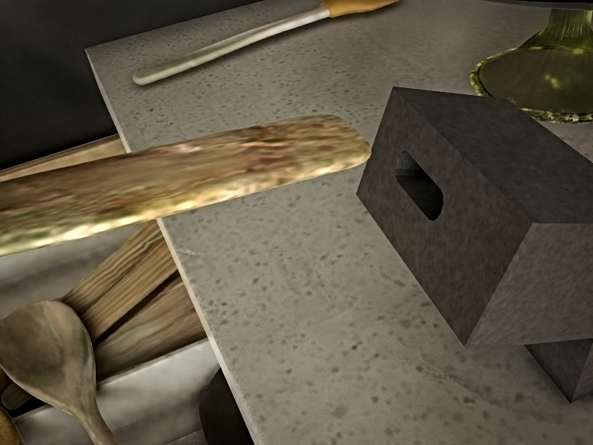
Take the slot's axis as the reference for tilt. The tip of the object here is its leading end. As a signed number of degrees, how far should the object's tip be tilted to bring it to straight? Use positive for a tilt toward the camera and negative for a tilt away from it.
+4.4°
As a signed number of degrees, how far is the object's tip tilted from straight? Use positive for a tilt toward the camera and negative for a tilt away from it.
-4.4°
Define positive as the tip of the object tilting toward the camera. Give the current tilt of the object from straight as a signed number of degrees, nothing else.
-4.4
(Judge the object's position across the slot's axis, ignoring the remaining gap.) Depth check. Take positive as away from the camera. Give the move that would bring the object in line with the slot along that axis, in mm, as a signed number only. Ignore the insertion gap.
+12.4
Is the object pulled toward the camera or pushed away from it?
pulled
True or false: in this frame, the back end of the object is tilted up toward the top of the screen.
False
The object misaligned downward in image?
No
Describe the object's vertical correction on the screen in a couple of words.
Move it down
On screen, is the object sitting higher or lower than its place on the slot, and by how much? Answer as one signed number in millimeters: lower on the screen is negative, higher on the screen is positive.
+14.7 mm
